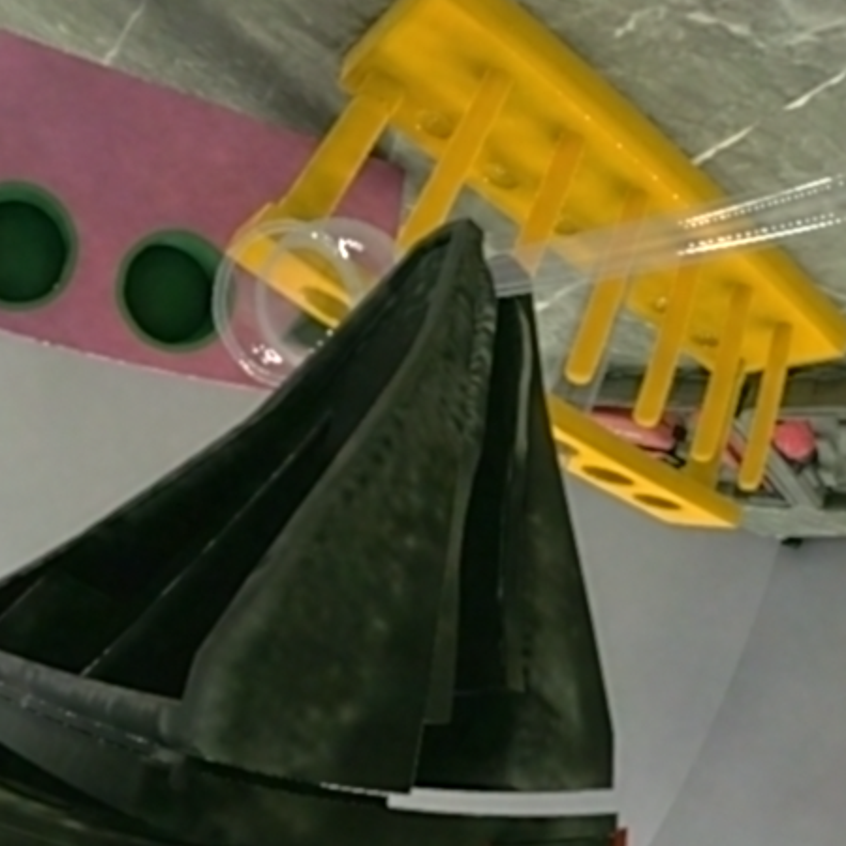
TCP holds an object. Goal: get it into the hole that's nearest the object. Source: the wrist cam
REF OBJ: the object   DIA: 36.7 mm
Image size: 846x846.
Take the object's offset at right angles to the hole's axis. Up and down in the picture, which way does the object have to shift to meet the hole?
Up
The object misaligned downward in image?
Yes
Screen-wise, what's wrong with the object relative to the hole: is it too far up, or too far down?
It's too far down on the screen.
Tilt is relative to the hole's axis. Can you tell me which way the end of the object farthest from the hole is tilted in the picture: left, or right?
Right
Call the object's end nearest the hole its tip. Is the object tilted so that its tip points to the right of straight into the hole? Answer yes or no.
no
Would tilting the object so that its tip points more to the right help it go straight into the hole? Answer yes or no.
yes
